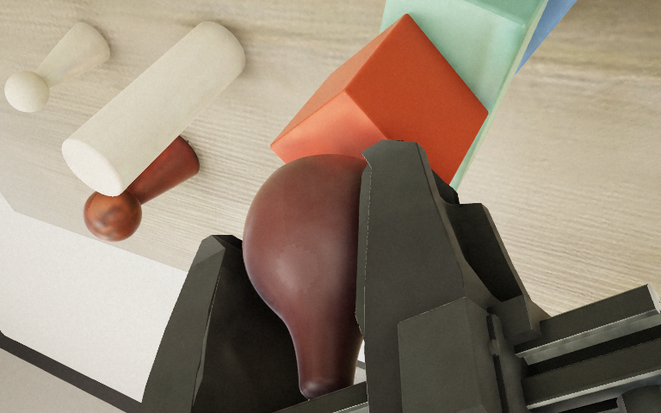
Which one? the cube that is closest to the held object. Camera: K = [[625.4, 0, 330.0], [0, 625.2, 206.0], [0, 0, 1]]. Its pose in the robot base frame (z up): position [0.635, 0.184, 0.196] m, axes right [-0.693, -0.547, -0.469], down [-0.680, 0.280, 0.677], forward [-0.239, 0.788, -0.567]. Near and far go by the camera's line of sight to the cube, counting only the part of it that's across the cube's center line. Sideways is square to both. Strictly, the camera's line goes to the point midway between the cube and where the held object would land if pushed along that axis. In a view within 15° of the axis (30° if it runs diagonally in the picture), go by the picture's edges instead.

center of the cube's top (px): (350, 172)
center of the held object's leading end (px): (330, 204)
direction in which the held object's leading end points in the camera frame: [0.02, -0.77, 0.64]
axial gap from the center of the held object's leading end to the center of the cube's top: 9.4 mm
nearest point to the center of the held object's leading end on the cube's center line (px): (329, 202)
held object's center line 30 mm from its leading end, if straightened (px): (247, 324)
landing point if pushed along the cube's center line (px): (352, 173)
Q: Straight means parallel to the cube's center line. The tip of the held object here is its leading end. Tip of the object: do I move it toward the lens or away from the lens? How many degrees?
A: Toward the lens, 11°
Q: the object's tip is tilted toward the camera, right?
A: no
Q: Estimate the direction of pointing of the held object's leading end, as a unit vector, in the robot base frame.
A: [0.35, 0.28, -0.89]
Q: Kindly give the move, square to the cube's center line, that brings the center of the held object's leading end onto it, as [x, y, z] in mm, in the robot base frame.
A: [0.4, 0.1, 0.0]
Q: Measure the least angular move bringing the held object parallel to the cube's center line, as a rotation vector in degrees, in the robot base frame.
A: [-17, 21, 0]
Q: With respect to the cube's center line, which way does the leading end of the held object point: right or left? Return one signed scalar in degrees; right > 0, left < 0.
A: -25
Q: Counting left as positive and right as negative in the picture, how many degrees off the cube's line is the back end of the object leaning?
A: -25°
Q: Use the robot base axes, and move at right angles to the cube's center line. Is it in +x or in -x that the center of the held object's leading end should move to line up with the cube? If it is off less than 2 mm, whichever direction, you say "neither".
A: neither
